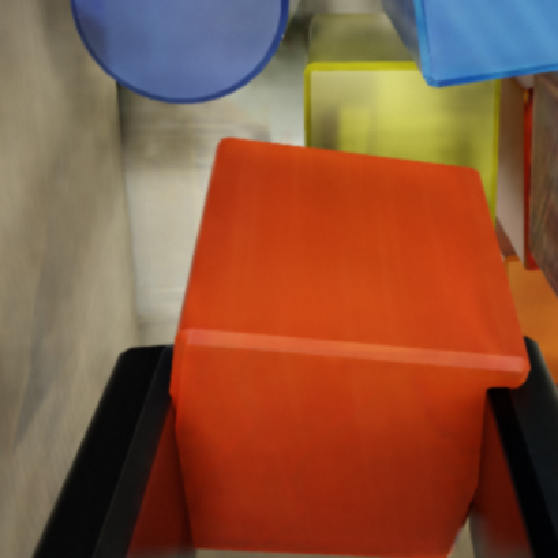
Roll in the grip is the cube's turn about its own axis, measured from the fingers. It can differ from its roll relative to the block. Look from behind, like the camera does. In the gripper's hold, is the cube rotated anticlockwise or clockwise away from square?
It's rotated clockwise by 10 degrees.
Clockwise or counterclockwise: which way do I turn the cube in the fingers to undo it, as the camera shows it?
counterclockwise
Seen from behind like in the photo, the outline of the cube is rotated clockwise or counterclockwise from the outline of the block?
clockwise
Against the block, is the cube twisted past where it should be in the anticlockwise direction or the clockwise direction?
clockwise
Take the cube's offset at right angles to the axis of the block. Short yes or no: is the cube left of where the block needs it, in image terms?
Yes
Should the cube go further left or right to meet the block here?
right
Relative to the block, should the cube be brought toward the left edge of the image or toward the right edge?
It should be brought toward the right edge.
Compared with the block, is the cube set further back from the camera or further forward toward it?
Further back
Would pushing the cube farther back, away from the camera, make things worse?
Yes
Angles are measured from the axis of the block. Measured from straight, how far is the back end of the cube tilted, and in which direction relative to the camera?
18°, away from the camera
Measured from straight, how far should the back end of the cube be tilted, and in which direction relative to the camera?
18°, toward the camera
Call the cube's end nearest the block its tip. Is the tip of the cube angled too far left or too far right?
Too far right
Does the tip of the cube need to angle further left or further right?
Further left
